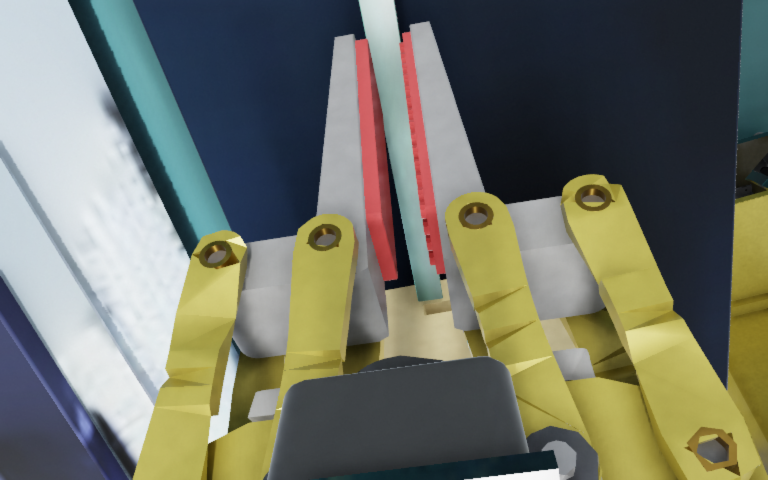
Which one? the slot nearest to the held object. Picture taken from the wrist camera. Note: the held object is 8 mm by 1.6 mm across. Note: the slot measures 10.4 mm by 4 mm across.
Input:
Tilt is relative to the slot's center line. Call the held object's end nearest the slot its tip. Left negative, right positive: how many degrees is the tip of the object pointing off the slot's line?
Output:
-5.6°

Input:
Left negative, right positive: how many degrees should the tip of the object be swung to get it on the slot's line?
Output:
5.6°

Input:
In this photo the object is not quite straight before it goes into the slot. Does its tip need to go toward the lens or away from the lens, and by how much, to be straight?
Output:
Away from the lens, 11.3°

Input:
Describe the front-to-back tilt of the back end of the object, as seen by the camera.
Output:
Leaning away from the camera

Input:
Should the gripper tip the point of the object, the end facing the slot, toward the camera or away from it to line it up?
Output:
Away from it

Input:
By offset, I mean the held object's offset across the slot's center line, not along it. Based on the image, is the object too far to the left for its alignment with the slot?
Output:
Yes

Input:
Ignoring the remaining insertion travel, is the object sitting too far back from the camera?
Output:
Yes.

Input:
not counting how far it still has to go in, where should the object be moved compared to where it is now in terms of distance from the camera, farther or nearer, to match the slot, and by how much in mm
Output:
nearer, 3.4 mm
